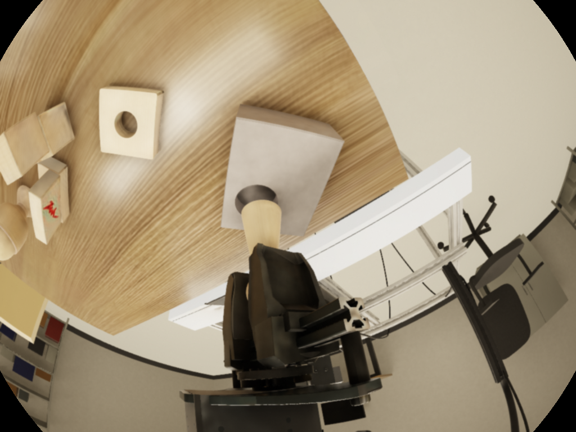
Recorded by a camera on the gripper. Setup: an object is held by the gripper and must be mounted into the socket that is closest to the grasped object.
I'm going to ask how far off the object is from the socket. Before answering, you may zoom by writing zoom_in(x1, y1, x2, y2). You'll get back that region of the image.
zoom_in(210, 170, 310, 270)
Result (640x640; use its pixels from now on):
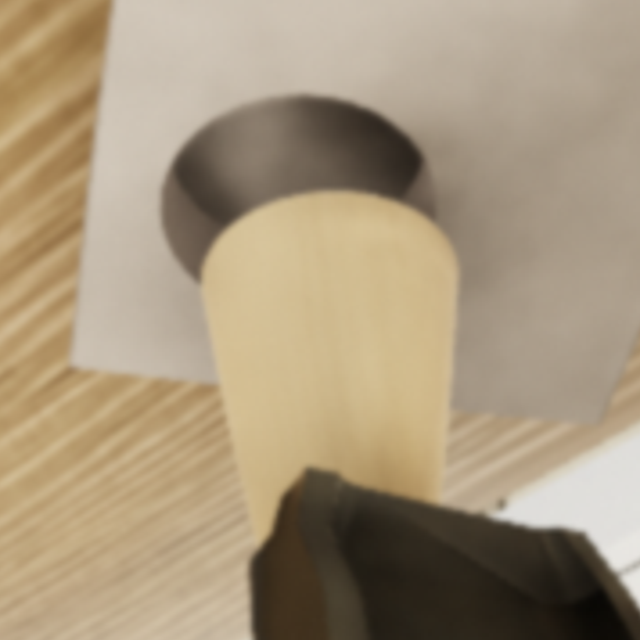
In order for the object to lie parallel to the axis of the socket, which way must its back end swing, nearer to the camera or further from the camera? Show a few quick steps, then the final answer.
If it were straight, the object would be seen about 40° from end-on
It's seen about 49° from end-on
Its back end leans 49 - 40 = 9° further from the camera, so its leading end points nearer to the camera
Answer: Nearer
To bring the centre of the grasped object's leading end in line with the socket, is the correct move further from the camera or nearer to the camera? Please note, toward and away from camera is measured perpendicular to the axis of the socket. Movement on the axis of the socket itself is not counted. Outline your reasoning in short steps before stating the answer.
Leading end at [329, 280], socket at [298, 211]
Gap along the axis ≈ 4.7 mm
Pushed straight in, it lands at [328, 248]
Its miss has a component of 38.2 px further from the camera
Scale that way ≈ 8.19 px/mm
Offset = 38.2 / 8.19 = 4.7 mm
Answer: Nearer
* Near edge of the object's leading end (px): [327, 189]
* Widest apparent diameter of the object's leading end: 256 px
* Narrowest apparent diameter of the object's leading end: 170 px
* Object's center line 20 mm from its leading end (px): [341, 455]
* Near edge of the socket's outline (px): [293, 94]
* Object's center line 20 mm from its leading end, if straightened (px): [338, 432]
